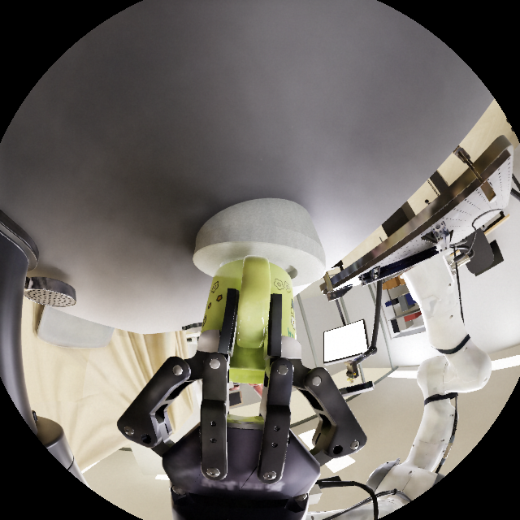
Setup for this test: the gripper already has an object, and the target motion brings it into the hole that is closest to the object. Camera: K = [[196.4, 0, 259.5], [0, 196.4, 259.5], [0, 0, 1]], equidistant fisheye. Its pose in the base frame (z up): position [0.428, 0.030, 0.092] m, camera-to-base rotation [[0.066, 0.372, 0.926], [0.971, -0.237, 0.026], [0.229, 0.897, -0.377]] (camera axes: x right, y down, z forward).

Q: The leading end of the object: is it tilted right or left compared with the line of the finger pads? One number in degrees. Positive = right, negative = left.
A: 0

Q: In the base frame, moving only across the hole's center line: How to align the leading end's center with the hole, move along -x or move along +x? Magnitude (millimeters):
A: Can't tell exactly from this view: somewhere between 7.0 mm +x and 22.0 mm +x. I'd look again from closer, or from another side.

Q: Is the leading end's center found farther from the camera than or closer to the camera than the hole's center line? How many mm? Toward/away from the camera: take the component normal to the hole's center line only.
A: Unclear from this view: probably between 17.0 mm closer and 1.0 mm closer. A closer look or another angle would help.

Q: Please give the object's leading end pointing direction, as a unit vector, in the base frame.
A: [0.35, 0.23, -0.91]

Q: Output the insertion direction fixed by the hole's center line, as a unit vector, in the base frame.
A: [0.00, 0.31, -0.95]

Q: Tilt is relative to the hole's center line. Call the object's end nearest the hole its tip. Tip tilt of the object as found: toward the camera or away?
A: As found, the tip is tilted 21° away from the camera.

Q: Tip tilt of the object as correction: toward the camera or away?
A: As correction, the tip should be tilted 21° toward the camera.

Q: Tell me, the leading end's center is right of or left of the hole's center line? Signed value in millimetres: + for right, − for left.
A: -5.5

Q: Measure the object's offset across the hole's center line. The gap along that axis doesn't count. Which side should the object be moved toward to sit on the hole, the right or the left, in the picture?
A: right

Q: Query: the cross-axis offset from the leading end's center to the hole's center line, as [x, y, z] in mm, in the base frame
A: [8.9, 4.3, 1.4]

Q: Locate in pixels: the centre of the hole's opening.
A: (258, 272)

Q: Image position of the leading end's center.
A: (252, 285)

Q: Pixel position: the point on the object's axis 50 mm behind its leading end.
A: (248, 329)

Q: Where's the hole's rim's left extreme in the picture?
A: (220, 268)

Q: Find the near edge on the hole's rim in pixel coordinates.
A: (260, 257)

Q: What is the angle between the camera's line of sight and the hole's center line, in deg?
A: 72°

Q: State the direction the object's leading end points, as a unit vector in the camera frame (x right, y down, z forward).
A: [0.04, -0.74, 0.68]

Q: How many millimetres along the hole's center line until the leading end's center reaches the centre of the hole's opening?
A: 17.8 mm

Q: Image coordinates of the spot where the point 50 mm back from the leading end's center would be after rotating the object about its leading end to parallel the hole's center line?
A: (247, 332)

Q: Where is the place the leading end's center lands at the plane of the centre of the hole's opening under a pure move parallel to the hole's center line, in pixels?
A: (253, 269)
